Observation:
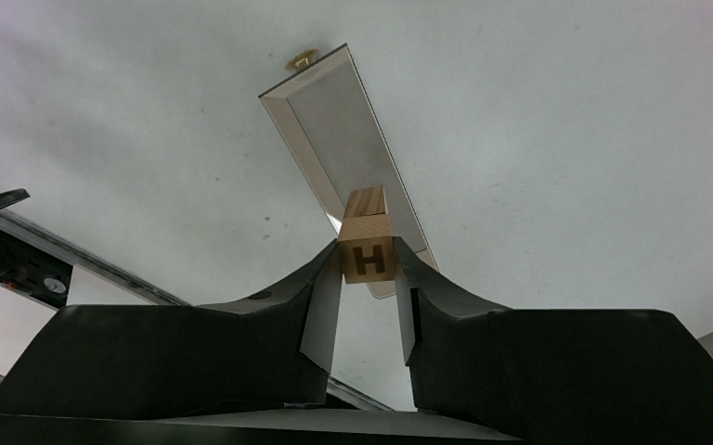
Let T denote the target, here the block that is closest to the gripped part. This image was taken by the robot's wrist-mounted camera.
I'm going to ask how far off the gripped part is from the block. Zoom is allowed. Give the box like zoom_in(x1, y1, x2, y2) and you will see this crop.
zoom_in(310, 190, 410, 290)
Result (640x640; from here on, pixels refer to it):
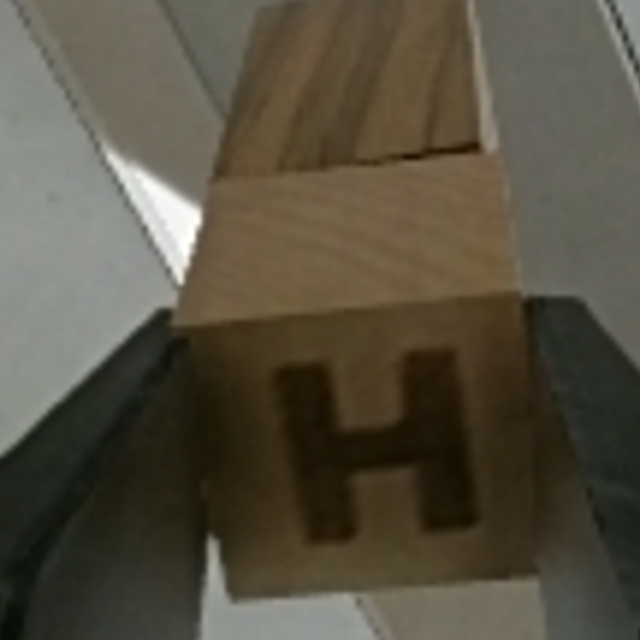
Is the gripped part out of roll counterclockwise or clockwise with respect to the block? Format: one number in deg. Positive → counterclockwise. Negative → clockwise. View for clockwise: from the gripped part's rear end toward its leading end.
-4
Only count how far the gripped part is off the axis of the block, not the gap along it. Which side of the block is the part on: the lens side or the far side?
the lens side
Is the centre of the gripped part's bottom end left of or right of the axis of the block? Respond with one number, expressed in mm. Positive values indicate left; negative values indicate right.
-0.3
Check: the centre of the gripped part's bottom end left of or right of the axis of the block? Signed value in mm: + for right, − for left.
+0.3
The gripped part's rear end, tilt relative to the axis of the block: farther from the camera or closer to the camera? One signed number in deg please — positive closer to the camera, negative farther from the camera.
+1
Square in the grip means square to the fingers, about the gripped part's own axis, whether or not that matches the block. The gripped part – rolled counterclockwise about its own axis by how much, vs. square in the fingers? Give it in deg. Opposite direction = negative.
+6
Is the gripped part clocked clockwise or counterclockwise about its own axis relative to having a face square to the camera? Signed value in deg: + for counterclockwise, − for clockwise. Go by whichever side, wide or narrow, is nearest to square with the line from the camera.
+10
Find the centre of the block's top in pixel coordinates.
(370, 287)
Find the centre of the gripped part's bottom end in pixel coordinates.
(372, 294)
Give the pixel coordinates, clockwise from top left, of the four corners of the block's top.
(203, 188), (483, 139), (530, 382), (267, 422)
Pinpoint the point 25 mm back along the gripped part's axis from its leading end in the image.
(367, 428)
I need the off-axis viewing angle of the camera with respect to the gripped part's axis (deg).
28°
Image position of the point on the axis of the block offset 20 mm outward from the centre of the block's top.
(364, 390)
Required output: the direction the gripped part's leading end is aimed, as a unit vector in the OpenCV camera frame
[0.06, -0.43, 0.90]
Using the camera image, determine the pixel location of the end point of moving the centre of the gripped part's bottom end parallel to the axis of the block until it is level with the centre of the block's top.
(373, 274)
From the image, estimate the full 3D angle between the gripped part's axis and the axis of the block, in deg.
1°
